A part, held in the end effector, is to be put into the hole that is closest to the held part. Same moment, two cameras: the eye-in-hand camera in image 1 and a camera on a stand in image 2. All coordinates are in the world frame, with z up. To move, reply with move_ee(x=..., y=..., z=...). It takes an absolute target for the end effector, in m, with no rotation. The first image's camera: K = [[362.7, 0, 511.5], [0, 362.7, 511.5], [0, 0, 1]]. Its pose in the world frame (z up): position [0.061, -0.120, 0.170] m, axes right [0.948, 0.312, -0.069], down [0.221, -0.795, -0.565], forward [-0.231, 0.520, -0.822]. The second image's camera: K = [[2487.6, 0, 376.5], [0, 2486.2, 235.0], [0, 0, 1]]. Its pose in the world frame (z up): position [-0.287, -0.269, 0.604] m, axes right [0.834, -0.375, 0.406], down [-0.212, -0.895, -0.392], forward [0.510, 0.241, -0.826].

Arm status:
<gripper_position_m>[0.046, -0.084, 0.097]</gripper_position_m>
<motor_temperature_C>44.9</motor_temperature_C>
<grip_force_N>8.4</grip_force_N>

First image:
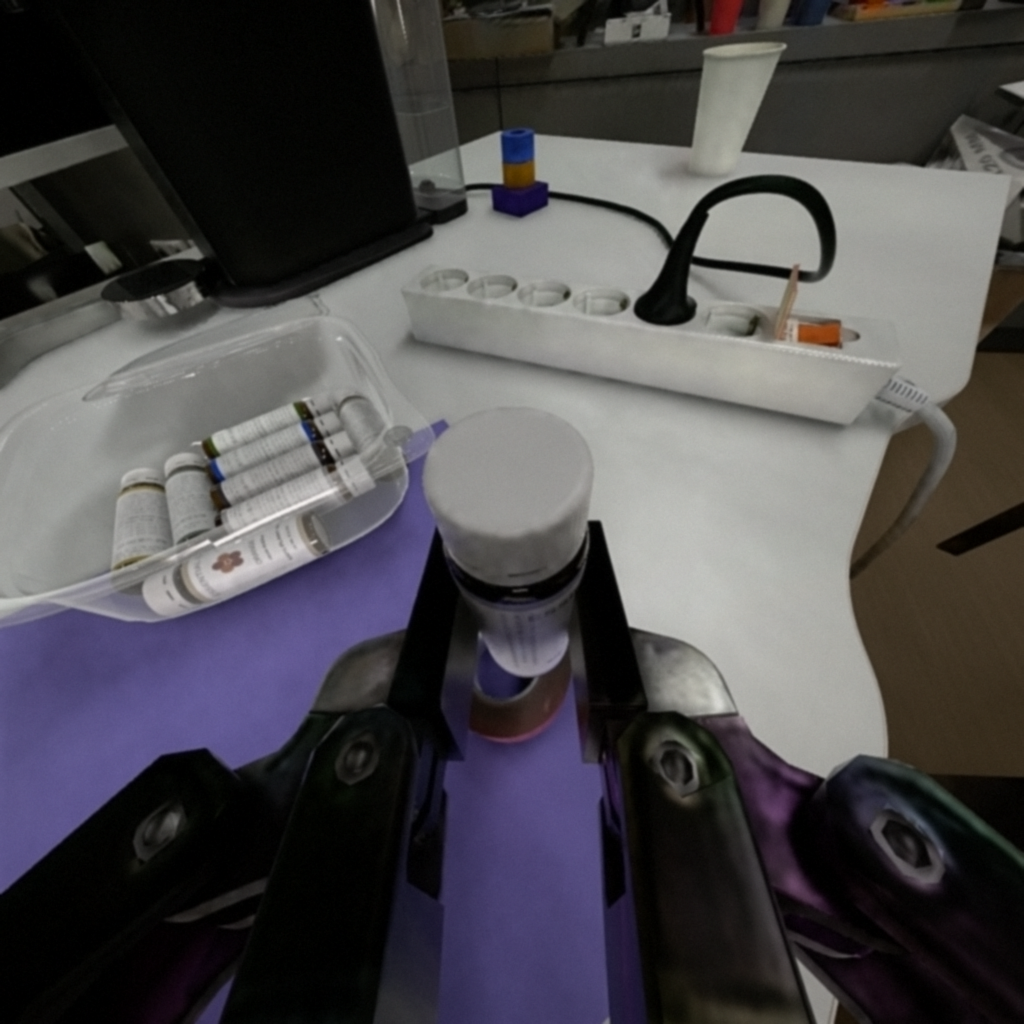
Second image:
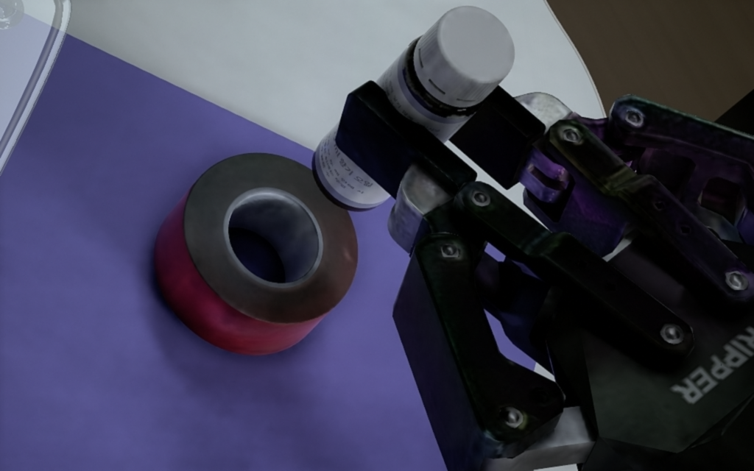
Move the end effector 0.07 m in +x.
move_ee(x=0.116, y=-0.084, z=0.097)

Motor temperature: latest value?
44.9 C

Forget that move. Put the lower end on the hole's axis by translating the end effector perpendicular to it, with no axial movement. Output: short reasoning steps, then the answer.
Now at [0.046, -0.084, 0.097]
Move by [-0.010, -0.002, 0.000]
x: 0.046 - 0.010 = 0.036
y: -0.084 - 0.002 = -0.086
z: 0.097 + 0.000 = 0.097
=> move_ee(x=0.036, y=-0.086, z=0.097)
